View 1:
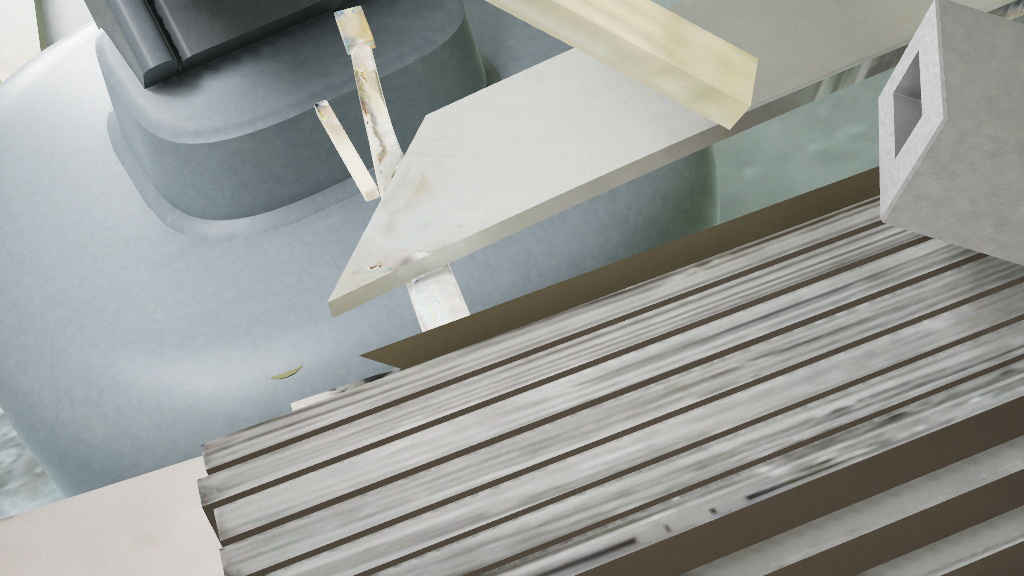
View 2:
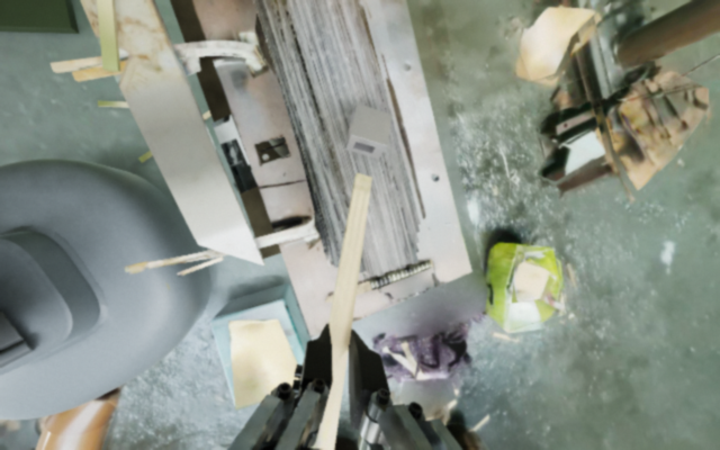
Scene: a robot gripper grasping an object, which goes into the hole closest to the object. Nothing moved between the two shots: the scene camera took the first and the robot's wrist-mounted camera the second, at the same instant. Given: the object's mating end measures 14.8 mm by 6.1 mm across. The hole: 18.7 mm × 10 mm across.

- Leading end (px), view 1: [745, 94]
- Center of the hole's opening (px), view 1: [907, 103]
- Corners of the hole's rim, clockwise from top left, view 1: [918, 48], [922, 115], [895, 160], [893, 92]
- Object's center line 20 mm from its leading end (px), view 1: [641, 38]
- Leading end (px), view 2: [363, 176]
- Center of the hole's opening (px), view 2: [364, 147]
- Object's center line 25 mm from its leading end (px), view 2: [359, 199]
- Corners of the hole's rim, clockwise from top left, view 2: [355, 141], [375, 147], [372, 153], [353, 147]
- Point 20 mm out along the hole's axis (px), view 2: [360, 166]
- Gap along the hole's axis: 26.7 mm
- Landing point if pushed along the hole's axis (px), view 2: [367, 151]
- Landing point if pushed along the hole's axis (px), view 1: [895, 140]
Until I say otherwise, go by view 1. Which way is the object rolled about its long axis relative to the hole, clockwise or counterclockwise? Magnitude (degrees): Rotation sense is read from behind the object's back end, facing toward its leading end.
2° counterclockwise
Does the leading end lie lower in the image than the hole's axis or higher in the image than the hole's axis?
Lower
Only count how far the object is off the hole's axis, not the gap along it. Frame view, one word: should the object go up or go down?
up
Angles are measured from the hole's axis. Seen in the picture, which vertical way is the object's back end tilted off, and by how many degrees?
Up, 11°
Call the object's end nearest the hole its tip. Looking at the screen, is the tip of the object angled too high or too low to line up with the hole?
Too low
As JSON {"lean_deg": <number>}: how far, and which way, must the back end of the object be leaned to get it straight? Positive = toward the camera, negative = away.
{"lean_deg": -5}
